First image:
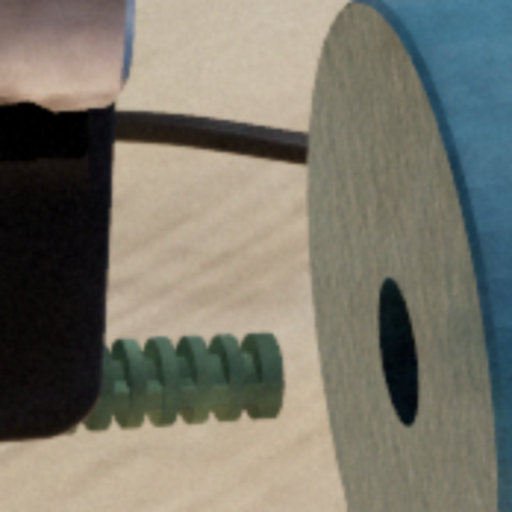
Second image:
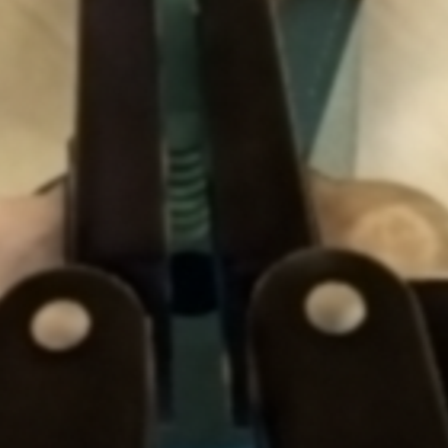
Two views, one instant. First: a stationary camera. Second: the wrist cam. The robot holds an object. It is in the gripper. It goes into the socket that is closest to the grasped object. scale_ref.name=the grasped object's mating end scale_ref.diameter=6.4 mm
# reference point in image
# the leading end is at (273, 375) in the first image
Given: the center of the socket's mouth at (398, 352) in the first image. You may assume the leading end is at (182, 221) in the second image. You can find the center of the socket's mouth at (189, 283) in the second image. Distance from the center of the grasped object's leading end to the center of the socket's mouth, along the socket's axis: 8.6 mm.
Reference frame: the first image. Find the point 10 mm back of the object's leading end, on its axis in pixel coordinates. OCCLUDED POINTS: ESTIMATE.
(123, 383)

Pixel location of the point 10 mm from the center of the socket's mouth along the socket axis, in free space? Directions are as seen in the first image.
(250, 372)

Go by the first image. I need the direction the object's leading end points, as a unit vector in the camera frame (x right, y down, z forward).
[0.94, -0.06, 0.33]

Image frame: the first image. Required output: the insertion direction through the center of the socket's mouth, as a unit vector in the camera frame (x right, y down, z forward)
[0.95, -0.13, 0.28]

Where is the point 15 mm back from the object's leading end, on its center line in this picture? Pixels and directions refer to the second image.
(177, 117)

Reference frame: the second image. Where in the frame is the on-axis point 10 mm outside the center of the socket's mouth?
(187, 212)

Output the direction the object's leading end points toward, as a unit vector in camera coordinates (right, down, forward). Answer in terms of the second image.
[0.05, 0.75, 0.66]

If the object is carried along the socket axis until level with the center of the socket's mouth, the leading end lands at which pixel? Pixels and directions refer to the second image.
(184, 281)

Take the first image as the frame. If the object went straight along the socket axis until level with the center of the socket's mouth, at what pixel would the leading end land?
(400, 358)

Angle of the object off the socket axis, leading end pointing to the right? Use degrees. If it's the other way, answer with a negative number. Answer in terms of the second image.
+1

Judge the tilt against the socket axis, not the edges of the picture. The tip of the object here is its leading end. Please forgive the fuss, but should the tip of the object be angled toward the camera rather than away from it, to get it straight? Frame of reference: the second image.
Yes

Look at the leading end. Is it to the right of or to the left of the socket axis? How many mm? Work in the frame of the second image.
left, 0.5 mm
